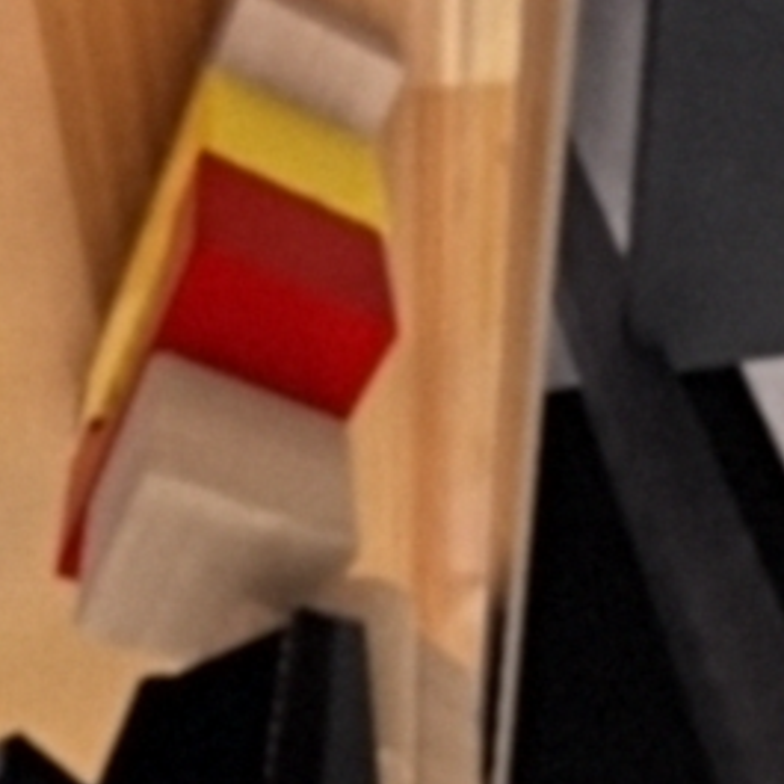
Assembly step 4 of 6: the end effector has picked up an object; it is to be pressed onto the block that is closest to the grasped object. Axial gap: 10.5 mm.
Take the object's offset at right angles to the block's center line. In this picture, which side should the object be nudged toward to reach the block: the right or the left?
It should be nudged toward the left.
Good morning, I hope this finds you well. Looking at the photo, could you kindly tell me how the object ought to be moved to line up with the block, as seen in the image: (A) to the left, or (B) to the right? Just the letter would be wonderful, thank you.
A
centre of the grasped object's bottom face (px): (339, 657)
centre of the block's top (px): (215, 597)
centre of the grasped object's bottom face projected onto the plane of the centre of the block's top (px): (334, 600)
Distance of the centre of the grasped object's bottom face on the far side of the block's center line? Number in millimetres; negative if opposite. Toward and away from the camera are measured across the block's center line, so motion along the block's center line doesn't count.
1.3
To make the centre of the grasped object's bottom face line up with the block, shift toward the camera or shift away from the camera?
toward
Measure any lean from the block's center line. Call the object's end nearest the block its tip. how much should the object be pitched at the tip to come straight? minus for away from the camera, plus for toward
-2°
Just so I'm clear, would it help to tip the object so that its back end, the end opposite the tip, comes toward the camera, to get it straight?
Yes
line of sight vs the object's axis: 48°
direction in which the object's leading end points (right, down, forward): [0.04, -0.77, 0.64]
